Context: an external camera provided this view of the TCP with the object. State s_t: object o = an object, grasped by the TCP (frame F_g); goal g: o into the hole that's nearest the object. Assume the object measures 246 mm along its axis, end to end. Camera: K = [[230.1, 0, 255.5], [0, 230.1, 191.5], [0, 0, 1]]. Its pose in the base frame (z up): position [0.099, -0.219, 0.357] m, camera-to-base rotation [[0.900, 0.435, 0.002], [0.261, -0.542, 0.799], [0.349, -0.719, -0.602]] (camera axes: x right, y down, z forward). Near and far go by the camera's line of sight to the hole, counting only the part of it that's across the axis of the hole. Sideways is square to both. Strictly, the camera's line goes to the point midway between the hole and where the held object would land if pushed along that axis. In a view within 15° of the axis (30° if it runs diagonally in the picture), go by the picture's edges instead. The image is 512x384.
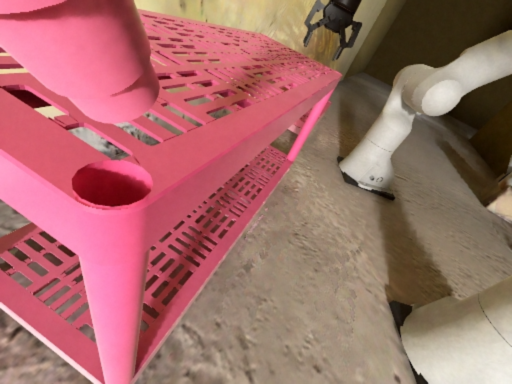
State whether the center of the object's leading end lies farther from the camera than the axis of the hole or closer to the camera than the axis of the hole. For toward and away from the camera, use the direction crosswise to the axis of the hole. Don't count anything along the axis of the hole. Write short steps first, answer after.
Lower end at [118, 89], hole at [115, 181]
Gap along the axis ≈ 30.8 mm
Pushed straight in, it lands at [119, 189]
Its miss has a component of 7.5 px closer to the camera
Scale that way ≈ 2.2 px/mm
Offset = 7.5 / 2.2 = 3.4 mm
Final answer: Closer

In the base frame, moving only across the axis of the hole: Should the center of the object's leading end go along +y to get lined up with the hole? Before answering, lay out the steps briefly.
Move right ≈ -1.1 mm, along [0.77, 0.64, 0.00]
Move farther from the camera ≈ 3.4 mm, along [-0.64, 0.77, 0.00]
y: -1.1 × 0.64 + 3.4 × 0.77 = 1.9 mm
Final answer: Yes

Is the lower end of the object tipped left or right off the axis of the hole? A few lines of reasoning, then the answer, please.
Lower end at [118, 89]
10 mm back along its center line: [91, 49]
If it were straight, that would be at [117, 39]
The difference has a component of 27.8 px left
At about 6.47 px/mm, that's 27.8 / 6.47 = 4.3 mm
Its tail end leans asin(4.3 / 10) = 25° that way, so its lower end points right
Final answer: Right

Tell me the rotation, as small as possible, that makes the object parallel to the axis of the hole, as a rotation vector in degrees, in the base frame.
[-35, 5, 0]

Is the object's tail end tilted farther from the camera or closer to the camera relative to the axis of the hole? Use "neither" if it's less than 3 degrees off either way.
Closer

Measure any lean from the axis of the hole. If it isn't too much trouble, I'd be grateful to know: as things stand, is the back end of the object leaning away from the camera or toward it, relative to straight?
Toward

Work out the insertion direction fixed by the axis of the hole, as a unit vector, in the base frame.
[0.00, 0.00, -1.00]

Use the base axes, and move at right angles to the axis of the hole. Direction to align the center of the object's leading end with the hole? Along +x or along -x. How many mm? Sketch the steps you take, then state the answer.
Move right ≈ -1.1 mm, along [0.77, 0.64, 0.00]
Move farther from the camera ≈ 3.4 mm, along [-0.64, 0.77, 0.00]
x: -1.1 × 0.77 + 3.4 × -0.64 = -3.0 mm
Final answer: -x, 3.0 mm
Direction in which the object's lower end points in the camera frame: [-0.06, 0.31, 0.95]
